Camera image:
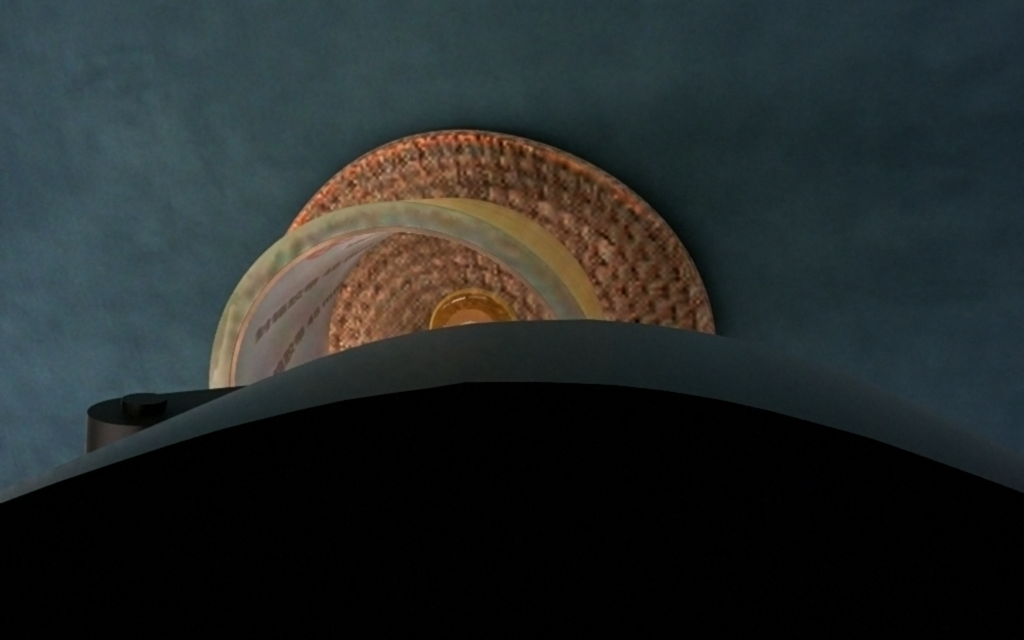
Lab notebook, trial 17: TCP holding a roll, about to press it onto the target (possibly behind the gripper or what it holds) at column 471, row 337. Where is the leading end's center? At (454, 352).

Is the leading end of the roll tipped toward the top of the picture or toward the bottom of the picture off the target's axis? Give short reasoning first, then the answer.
Leading end at (454, 352)
10 mm back along its center line: (447, 361)
If it were straight, that would be at (444, 362)
The difference has a component of 1.3 px toward the top of the picture
At about 3.43 px/mm, that's 1.3 / 3.43 = 0.4 mm
Its rear end leans asin(0.4 / 10) = 2° that way, so its leading end points toward the bottom of the picture
Answer: down
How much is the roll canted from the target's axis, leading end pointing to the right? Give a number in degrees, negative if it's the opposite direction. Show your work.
Leading end at (454, 352)
10 mm back along its center line: (447, 361)
If it were straight, that would be at (444, 362)
The difference has a component of 2.8 px to the right
At about 3.43 px/mm, that's 2.8 / 3.43 = 0.8 mm
Its rear end leans asin(0.8 / 10) = 5° that way, so its leading end points to the left
Answer: -5
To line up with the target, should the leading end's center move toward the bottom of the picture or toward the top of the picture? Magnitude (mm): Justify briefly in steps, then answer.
Leading end at (454, 352), target at (471, 337)
Gap along the axis ≈ 17.1 mm
Pushed straight on, it lands at (470, 337)
Its miss has a component of 0.1 px toward the bottom of the picture
Scale that way ≈ 3.03 px/mm
Offset = 0.1 / 3.03 = 0.0 mm
Answer: 0.0 mm
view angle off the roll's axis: 19 deg
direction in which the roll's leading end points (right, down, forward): [0.13, -0.20, 0.97]
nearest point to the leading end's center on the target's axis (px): (455, 352)
